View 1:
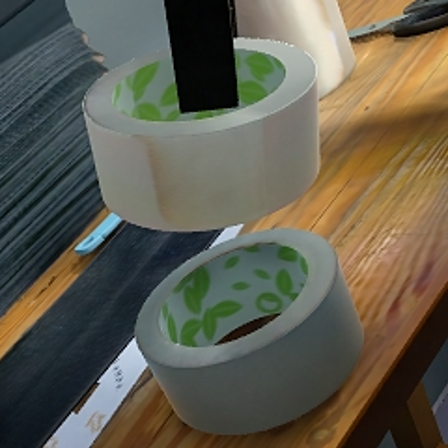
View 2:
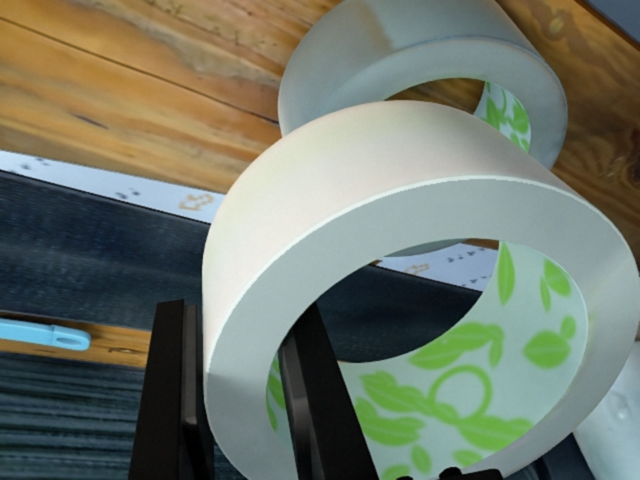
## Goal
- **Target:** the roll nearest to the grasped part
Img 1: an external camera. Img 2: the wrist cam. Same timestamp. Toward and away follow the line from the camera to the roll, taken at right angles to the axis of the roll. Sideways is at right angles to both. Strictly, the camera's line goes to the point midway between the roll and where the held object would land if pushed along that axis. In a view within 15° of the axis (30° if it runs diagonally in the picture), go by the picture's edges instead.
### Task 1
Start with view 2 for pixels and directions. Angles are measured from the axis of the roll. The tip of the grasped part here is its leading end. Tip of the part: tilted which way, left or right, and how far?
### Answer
6.6° to the left
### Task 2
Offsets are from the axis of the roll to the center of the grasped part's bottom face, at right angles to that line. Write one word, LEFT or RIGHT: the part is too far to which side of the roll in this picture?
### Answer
LEFT
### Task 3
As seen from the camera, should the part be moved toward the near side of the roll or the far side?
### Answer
far
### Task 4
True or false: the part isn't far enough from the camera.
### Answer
True
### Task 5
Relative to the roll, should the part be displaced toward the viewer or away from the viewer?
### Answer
Away from the viewer
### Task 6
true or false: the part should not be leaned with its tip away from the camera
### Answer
true
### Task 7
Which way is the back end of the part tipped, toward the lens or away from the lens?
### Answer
Toward the lens
